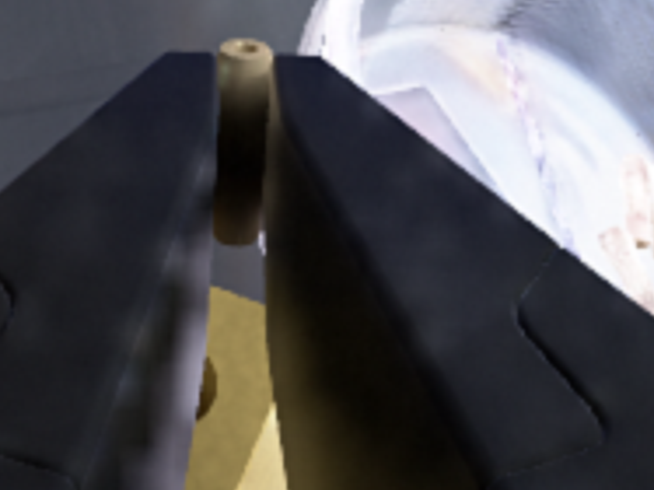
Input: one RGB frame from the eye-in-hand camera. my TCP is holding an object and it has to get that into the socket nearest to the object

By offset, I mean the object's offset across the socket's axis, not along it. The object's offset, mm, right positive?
5 mm
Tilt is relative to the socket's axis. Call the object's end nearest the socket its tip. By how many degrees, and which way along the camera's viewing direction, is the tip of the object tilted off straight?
16° toward the camera
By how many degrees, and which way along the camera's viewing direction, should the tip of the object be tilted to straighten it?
16° away from the camera
